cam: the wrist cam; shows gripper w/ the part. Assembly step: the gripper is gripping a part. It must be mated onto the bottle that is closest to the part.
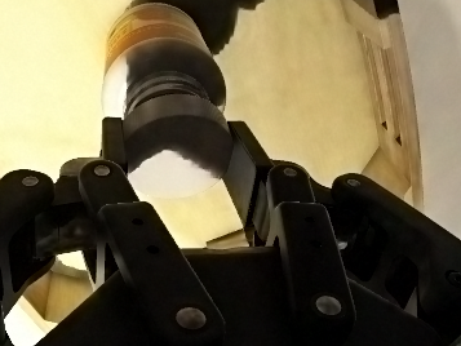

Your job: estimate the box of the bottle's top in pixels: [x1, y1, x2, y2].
[126, 88, 212, 165]
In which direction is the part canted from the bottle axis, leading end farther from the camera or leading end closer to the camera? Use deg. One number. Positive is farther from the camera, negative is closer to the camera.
-11.4
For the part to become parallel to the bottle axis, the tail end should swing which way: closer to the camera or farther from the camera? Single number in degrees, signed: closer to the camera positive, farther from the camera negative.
11.4
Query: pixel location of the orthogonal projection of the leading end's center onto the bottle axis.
(174, 151)
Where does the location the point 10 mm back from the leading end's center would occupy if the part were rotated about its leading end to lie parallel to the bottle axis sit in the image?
(176, 154)
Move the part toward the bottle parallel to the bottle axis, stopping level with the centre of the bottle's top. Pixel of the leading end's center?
(168, 117)
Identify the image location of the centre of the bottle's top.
(170, 129)
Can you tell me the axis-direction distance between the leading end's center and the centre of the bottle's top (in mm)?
17.3 mm
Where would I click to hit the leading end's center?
(173, 139)
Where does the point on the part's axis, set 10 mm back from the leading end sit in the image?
(176, 158)
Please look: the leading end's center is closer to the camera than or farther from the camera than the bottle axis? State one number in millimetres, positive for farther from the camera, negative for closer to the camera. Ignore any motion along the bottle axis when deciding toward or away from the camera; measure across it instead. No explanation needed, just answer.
-5.3
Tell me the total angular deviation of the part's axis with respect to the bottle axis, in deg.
11.4 degrees
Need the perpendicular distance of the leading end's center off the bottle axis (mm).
5.3 mm
